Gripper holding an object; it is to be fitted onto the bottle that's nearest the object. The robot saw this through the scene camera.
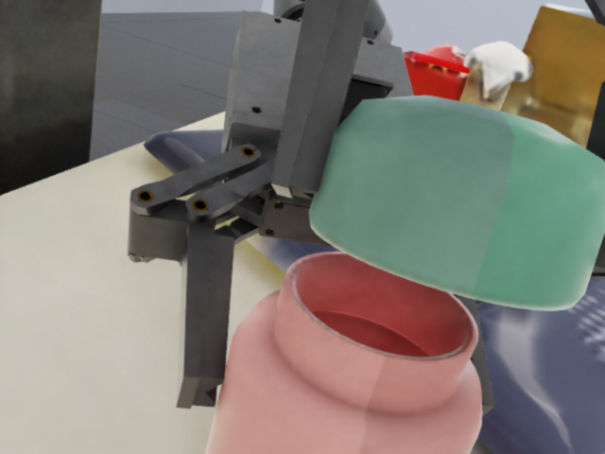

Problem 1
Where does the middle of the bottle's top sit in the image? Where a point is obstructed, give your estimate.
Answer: (381, 299)
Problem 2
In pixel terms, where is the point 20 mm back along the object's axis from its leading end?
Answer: (460, 184)
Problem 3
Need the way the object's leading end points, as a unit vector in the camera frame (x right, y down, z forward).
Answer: [-0.24, 0.94, 0.22]
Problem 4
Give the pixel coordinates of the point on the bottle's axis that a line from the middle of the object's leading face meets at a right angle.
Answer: (401, 245)
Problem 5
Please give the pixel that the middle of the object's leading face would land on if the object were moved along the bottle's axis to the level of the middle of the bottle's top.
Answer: (416, 309)
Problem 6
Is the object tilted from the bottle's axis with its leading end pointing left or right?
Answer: right
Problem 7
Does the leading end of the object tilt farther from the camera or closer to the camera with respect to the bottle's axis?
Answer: closer
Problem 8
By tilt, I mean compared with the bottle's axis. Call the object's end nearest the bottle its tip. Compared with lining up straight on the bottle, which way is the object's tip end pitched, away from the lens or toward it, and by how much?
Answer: Toward the lens, 12°
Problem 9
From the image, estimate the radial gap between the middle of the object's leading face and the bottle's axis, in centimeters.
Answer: 1.03
